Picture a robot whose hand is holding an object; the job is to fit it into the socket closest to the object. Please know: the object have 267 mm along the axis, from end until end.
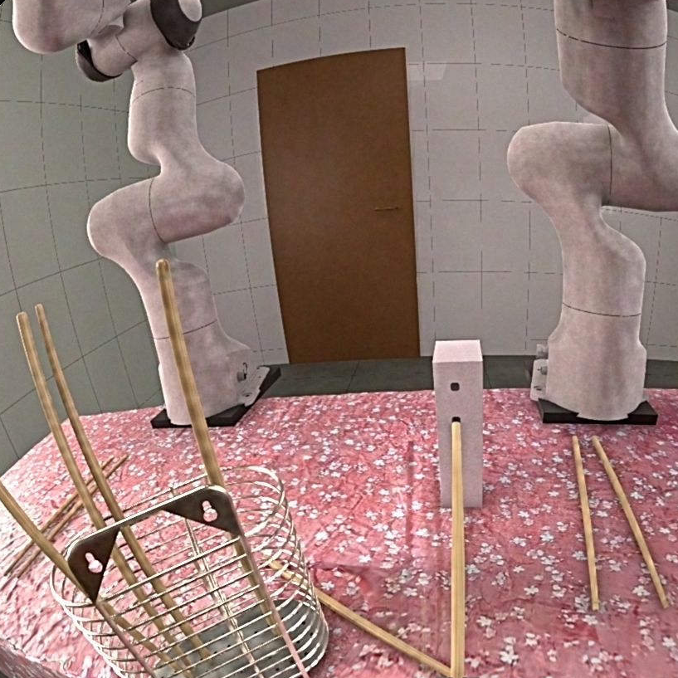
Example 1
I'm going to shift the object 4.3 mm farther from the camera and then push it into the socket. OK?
Yes. It's already straight, so go ahead.
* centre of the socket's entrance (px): [456, 420]
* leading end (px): [456, 424]
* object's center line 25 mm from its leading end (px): [456, 439]
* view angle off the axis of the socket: 28 deg
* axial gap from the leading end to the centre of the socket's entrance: 14.5 mm
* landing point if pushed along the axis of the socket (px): [456, 416]
